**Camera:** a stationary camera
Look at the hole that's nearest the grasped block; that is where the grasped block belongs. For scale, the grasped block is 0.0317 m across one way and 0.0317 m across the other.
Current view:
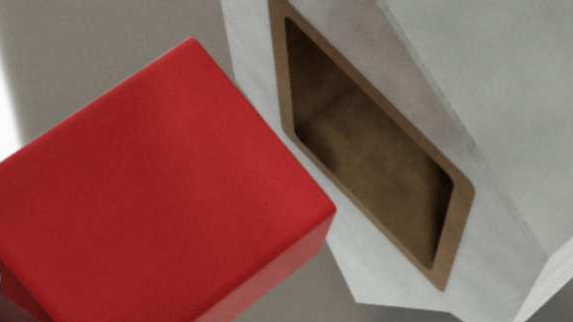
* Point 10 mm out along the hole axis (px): (316, 192)
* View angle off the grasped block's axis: 78 degrees
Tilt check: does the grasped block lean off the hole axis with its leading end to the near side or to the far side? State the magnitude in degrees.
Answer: Near side, 3 degrees
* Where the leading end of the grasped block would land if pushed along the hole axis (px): (322, 110)
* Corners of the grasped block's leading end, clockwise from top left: (191, 31), (339, 207), (321, 251), (201, 110)
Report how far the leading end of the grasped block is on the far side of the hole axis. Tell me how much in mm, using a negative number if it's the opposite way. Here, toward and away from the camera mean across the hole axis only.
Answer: 3.3
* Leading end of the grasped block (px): (263, 154)
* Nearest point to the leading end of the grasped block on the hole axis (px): (306, 199)
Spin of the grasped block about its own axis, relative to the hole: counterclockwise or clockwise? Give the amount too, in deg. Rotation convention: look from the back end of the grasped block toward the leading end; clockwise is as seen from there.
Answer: Clockwise, 12 degrees
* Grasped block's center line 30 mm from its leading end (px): (99, 272)
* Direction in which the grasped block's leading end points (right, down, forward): [0.72, -0.62, 0.30]
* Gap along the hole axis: 12.1 mm
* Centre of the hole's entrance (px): (364, 155)
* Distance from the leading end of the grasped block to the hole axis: 10.0 mm
